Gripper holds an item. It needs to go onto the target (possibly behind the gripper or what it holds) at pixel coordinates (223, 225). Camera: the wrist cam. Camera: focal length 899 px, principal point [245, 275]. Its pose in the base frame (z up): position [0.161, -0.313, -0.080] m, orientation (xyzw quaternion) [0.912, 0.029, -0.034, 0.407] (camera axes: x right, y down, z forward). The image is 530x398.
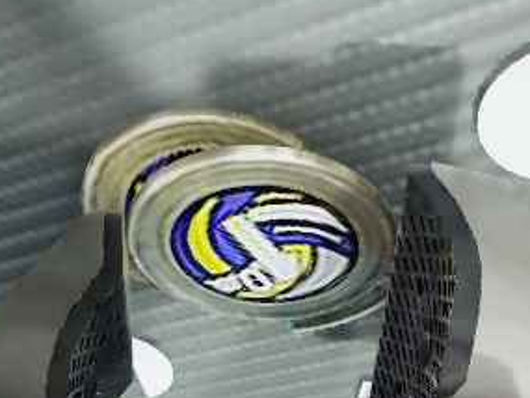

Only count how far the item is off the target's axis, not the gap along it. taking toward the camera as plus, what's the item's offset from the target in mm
+1 mm

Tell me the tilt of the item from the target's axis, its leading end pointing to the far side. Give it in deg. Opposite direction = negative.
-6

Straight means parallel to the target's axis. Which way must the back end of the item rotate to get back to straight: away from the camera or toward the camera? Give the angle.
Toward the camera, 6°

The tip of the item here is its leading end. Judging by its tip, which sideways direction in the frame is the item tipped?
Left

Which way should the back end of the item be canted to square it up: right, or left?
It should be canted left.

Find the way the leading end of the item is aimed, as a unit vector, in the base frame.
[-0.02, 0.11, -0.99]

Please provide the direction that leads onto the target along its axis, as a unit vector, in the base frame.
[0.00, 0.00, -1.00]

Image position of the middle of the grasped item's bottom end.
[269, 245]

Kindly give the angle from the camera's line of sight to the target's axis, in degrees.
45°

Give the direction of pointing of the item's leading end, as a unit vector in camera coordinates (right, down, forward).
[0.06, -0.81, 0.58]

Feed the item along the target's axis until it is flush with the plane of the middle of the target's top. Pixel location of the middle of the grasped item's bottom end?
[271, 225]
